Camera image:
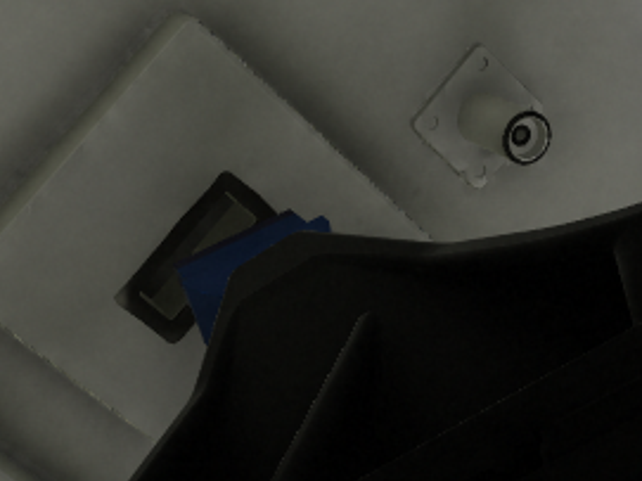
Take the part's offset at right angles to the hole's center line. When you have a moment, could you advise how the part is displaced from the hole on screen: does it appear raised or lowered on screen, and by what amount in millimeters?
Raised, 2.7 mm
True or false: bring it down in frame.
True
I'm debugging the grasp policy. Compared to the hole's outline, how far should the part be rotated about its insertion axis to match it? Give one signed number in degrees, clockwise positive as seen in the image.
-26.7°
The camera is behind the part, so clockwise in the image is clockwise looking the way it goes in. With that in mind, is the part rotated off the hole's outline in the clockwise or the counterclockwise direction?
It's rotated off in the clockwise direction.
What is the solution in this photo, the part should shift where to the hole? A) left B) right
A
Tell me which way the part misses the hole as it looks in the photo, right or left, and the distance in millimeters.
Right, 2.6 millimeters
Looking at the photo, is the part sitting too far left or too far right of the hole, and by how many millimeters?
Too far right, 2.6 mm
